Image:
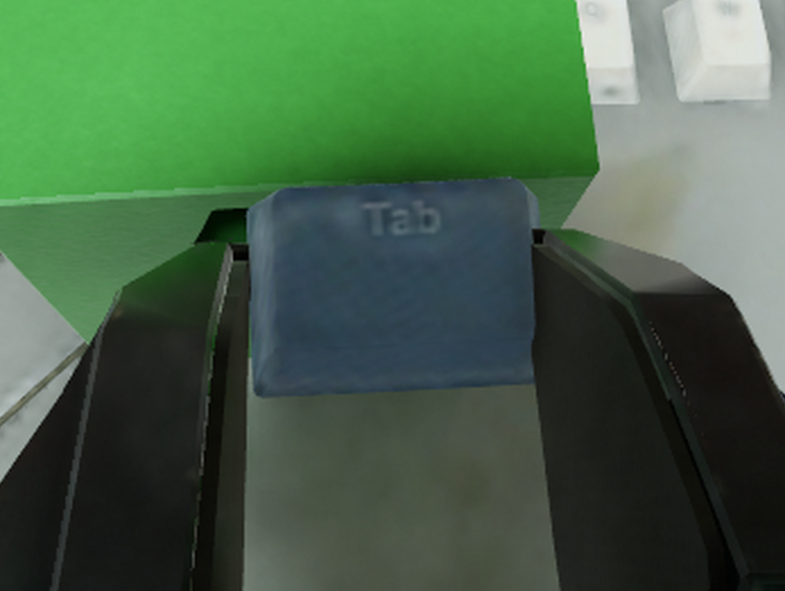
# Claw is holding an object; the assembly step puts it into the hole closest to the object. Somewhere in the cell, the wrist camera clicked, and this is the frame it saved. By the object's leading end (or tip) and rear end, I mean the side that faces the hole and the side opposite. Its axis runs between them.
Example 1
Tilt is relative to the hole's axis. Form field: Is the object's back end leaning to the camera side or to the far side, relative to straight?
The back end leans 4° to the far side.
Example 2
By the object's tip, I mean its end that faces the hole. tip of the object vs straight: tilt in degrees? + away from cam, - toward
-4°
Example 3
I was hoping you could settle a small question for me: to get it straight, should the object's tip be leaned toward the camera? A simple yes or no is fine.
No
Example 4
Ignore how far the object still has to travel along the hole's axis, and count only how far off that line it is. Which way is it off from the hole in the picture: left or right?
Right
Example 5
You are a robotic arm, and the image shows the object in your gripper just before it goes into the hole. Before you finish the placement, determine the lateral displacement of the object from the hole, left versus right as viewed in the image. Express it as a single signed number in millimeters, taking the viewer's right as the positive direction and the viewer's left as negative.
+6 mm
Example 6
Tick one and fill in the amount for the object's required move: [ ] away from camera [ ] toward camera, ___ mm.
Away from camera, 13 mm
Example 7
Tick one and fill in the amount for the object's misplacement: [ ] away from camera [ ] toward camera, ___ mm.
Toward camera, 13 mm
